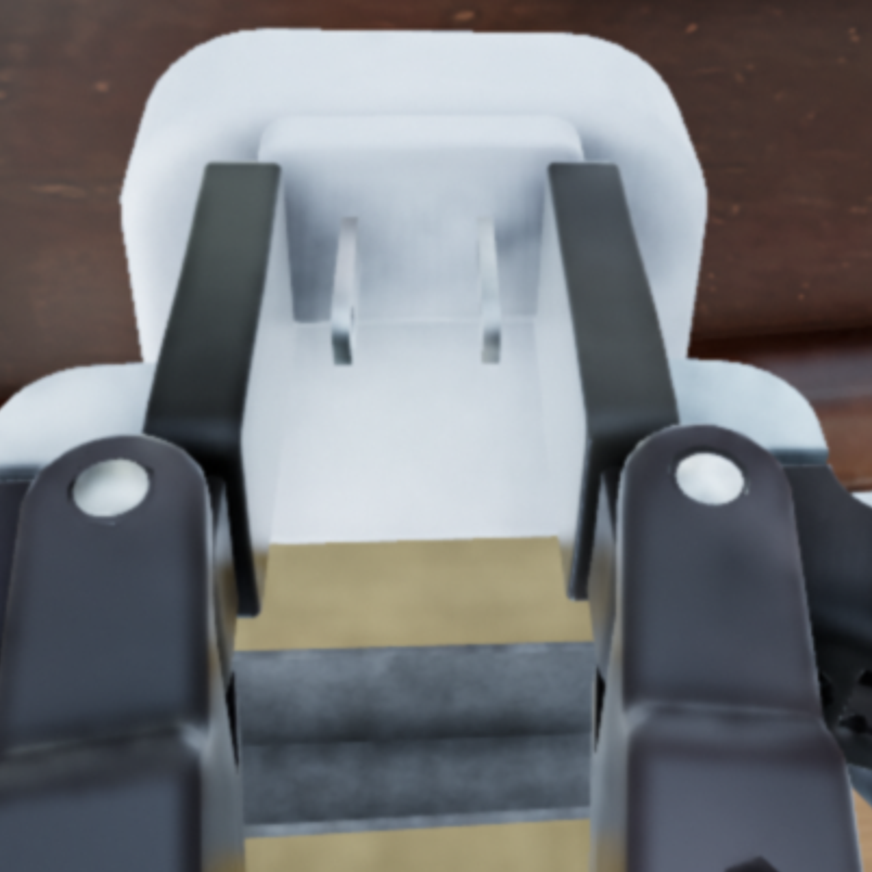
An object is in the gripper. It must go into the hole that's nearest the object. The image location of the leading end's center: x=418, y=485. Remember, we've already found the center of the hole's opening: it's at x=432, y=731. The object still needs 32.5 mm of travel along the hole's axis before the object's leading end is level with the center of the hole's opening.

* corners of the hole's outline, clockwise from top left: x=196, y=661, x=657, y=648, x=690, y=806, x=165, y=828
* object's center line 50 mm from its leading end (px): x=418, y=152
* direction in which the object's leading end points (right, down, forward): [-0.06, 0.78, 0.62]
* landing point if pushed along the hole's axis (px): x=417, y=662
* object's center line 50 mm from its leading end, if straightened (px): x=419, y=127
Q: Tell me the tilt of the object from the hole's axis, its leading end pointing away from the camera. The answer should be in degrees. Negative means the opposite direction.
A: 6
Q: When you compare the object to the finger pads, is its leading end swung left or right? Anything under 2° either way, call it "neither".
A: neither
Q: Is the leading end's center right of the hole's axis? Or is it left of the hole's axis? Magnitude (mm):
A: left, 2 mm
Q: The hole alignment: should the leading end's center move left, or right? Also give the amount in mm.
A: right, 2 mm
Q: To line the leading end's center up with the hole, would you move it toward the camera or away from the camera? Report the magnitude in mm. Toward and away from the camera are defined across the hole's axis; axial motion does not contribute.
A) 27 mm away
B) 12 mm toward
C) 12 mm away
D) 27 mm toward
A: B
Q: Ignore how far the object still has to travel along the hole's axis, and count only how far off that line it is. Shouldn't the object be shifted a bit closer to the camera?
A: Yes
